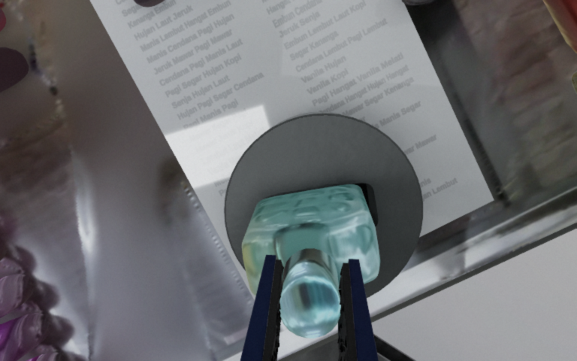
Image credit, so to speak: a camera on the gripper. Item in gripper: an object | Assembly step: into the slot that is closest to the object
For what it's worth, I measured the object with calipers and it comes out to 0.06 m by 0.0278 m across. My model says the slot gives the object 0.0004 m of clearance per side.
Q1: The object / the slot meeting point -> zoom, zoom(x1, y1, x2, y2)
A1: zoom(240, 110, 470, 340)
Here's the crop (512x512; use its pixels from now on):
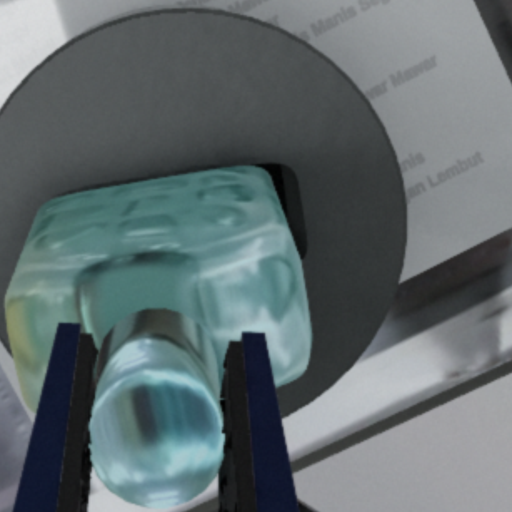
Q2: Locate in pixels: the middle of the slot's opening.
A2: (185, 231)
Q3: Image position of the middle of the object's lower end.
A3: (159, 230)
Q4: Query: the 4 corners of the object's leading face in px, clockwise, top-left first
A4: (33, 198), (268, 159), (284, 262), (54, 298)
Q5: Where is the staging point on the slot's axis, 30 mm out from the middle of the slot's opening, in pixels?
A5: (189, 261)
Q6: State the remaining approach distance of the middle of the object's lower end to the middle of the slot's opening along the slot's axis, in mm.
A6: Unclear when looking along the axis: probably 0 to 18 mm. A look from the side would help.
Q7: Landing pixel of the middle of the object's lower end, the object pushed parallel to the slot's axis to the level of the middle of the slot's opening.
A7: (159, 227)
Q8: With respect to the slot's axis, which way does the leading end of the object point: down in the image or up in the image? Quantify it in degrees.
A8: 5.3° up
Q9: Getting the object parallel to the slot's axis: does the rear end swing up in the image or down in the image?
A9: Up
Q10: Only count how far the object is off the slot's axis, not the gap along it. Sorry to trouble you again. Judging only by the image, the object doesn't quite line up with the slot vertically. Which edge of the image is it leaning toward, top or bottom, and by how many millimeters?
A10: Top, 0.9 mm
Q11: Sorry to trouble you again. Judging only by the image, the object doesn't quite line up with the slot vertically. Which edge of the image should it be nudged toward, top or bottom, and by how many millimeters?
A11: Bottom, 0.9 mm
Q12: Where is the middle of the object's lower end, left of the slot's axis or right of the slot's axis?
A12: Left
